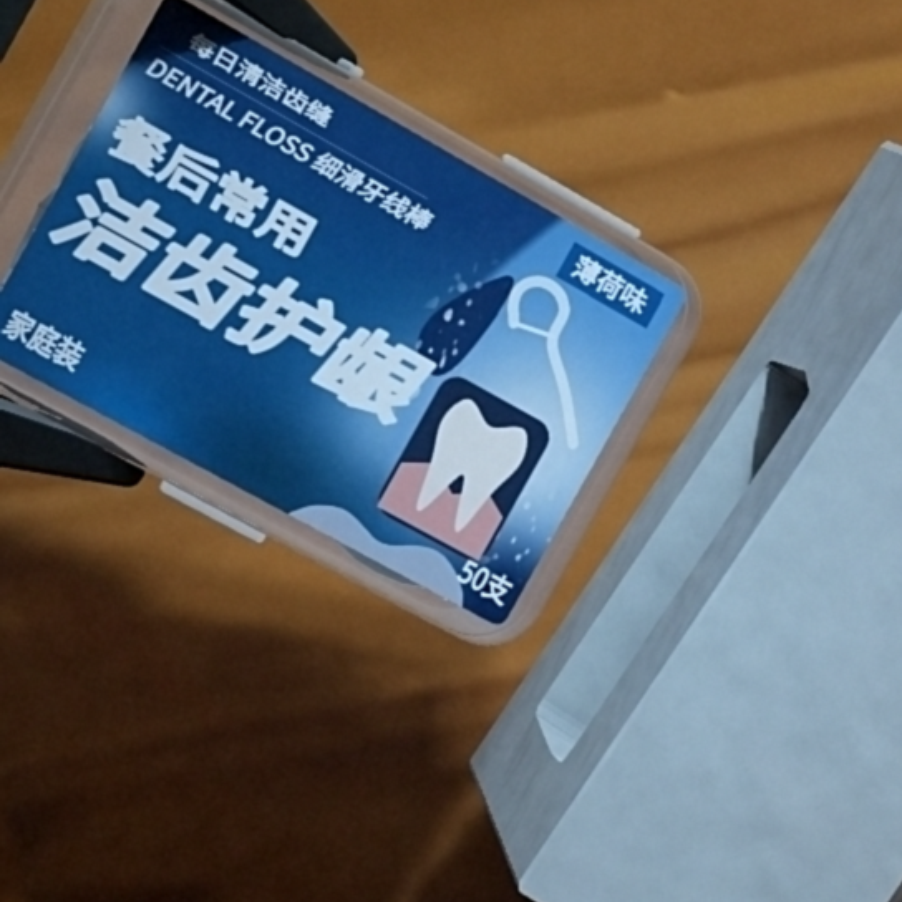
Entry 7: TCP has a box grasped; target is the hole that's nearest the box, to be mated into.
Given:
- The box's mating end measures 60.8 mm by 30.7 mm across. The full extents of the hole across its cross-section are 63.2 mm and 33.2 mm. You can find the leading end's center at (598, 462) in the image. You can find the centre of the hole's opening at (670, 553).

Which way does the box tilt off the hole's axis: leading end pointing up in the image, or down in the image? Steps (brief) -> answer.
Leading end at (598, 462)
50 mm back along its center line: (286, 292)
If it were straight, that would be at (295, 266)
The difference has a component of 27.6 px down in the image
At about 7.38 px/mm, that's 27.6 / 7.38 = 3.7 mm
Its rear end leans asin(3.7 / 50) = 4° that way, so its leading end points up in the image
Answer: up
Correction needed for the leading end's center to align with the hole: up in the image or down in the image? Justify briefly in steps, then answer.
Leading end at (598, 462), hole at (670, 553)
Gap along the axis ≈ 15.5 mm
Pushed straight in, it lands at (689, 521)
Its miss has a component of 37.2 px up in the image
Scale that way ≈ 7.16 px/mm
Offset = 37.2 / 7.16 = 5.2 mm
Answer: down
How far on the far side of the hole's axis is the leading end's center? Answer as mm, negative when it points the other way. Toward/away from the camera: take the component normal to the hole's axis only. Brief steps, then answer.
Leading end at (598, 462), hole at (670, 553)
Gap along the axis ≈ 15.5 mm
Pushed straight in, it lands at (689, 521)
Its miss has a component of 1.3 px farther from the camera
Scale that way ≈ 1.58 px/mm
Offset = 1.3 / 1.58 = 0.8 mm
Answer: 0.8
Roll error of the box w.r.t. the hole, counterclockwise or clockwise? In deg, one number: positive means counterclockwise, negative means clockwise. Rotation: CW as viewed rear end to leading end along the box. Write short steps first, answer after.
Across its leading end, its midline runs from (509, 624) to (686, 300)
Matched to the hole, that would run from (506, 621) to (690, 302)
So it's rolled about 4° counterclockwise
Answer: 4
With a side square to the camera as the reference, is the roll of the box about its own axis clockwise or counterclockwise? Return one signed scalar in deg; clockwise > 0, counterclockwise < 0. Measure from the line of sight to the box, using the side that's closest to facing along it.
1
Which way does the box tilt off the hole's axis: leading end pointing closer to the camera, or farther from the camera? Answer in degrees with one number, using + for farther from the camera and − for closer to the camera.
6
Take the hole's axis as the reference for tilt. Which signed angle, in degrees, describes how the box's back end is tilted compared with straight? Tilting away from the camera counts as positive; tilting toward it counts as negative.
-6°
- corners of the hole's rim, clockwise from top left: (775, 350), (817, 382), (559, 768), (532, 714)
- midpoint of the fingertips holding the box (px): (231, 264)
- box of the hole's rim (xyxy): [532, 350, 817, 768]
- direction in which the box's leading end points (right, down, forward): [0.84, 0.45, 0.30]
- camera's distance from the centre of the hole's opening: 53.3 cm
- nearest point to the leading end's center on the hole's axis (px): (578, 494)
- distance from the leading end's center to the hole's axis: 5.3 mm
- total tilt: 7 degrees
